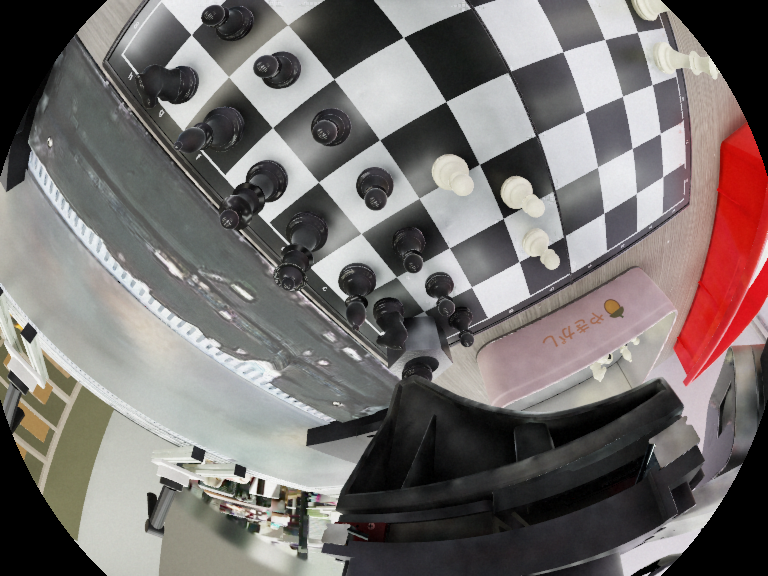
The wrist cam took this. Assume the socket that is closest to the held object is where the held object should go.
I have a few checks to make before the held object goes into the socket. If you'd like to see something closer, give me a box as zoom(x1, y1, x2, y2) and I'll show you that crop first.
zoom(370, 310, 470, 410)
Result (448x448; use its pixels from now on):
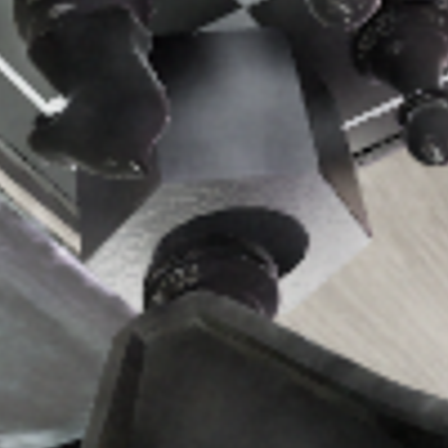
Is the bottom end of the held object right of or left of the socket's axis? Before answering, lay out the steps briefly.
Leading end at [208, 277], socket at [230, 254]
Gap along the axis ≈ 3.5 mm
Pushed straight in, it lands at [205, 255]
Its miss has a component of 25.1 px left
Scale that way ≈ 7.6 px/mm
Offset = 25.1 / 7.6 = 3.3 mm
=> Left
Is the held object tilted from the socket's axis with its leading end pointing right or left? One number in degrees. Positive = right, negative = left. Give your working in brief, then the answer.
Leading end at [208, 277]
10 mm back along its center line: [214, 335]
If it were straight, that would be at [218, 343]
The difference has a component of 3.1 px left
At about 8.06 px/mm, that's 3.1 / 8.06 = 0.4 mm
Its back end leans asin(0.4 / 10) = 2° that way, so its leading end points right
=> 2
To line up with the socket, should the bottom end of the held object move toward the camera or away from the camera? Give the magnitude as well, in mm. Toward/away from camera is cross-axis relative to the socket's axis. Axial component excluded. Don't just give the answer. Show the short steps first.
Leading end at [208, 277], socket at [230, 254]
Gap along the axis ≈ 3.5 mm
Pushed straight in, it lands at [205, 255]
Its miss has a component of 3.0 px toward the camera
Scale that way ≈ 4.14 px/mm
Offset = 3.0 / 4.14 = 0.7 mm
=> 0.7 mm away
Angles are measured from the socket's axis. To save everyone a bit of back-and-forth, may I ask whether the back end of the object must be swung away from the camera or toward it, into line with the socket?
Away
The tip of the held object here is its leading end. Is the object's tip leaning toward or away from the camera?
It's leaning away from the camera.
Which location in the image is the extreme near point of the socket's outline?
[223, 208]
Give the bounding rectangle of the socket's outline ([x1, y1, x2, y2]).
[151, 206, 309, 297]
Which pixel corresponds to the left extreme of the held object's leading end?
[142, 286]
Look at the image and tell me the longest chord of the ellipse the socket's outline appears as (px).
160
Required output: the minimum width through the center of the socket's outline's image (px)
87
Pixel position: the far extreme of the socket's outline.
[236, 295]
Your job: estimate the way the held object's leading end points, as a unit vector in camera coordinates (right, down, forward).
[0.02, -0.49, 0.87]
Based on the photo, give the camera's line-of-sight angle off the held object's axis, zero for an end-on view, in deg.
47
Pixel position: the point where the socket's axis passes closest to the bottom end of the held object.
[234, 276]
